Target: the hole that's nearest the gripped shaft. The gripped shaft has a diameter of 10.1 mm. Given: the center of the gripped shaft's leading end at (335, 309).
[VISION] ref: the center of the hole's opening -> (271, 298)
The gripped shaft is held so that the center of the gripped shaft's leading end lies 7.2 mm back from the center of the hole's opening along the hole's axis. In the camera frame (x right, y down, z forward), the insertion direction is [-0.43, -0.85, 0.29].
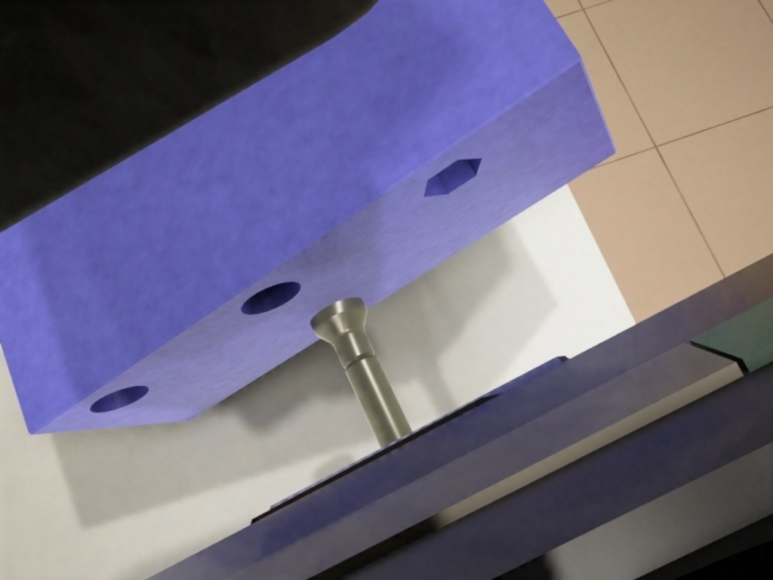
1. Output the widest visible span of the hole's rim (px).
64 px

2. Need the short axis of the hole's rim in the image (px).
22 px

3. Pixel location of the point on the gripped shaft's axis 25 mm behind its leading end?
(396, 439)

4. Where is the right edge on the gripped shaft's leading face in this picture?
(361, 297)

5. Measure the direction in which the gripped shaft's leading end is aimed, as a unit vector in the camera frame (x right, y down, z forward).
[-0.43, -0.85, 0.32]

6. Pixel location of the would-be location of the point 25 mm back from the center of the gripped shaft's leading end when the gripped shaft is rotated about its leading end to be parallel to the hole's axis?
(397, 439)

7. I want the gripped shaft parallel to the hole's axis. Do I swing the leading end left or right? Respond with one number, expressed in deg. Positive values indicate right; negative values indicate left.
0

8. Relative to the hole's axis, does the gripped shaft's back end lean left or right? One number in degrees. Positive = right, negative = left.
0

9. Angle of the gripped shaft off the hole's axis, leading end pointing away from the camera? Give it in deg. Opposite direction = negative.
+2

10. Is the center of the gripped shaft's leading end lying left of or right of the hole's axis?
right

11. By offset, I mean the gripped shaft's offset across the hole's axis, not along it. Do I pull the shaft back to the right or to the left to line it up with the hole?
left
